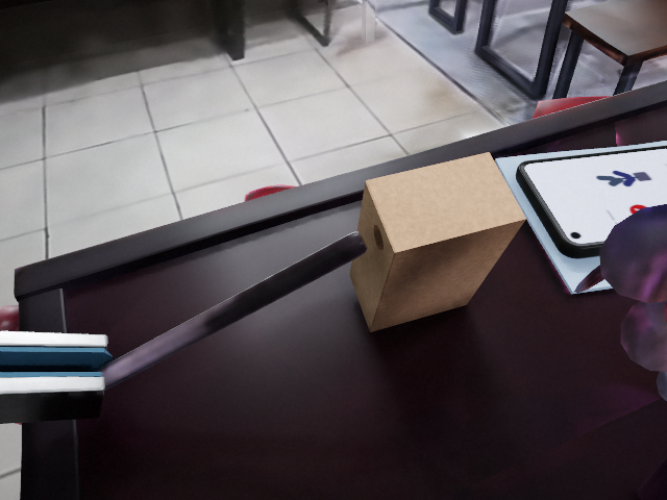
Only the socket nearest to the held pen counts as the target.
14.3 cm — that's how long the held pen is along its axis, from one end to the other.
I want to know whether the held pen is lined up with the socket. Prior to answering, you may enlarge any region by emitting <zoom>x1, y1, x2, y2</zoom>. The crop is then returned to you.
<zoom>290, 180, 410, 300</zoom>
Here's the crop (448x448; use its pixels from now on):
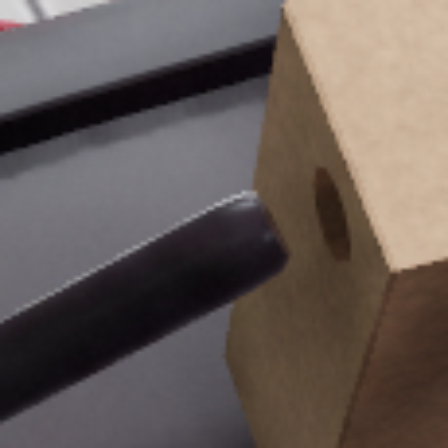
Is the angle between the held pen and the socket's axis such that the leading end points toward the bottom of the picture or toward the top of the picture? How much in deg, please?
up, 14°
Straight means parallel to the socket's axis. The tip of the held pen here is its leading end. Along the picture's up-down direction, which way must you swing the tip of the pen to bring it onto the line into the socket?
Downward
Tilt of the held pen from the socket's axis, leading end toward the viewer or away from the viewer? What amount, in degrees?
toward, 20°
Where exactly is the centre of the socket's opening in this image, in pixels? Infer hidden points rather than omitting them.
(331, 216)
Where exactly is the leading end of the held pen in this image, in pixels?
(273, 226)
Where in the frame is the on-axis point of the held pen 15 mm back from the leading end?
(135, 299)
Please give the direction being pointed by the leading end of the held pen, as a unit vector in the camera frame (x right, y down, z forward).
[0.87, -0.46, -0.16]
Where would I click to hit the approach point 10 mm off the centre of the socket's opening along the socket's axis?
(232, 241)
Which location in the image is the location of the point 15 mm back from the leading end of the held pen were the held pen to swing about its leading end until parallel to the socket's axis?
(121, 264)
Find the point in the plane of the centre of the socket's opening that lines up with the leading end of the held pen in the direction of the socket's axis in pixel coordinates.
(331, 211)
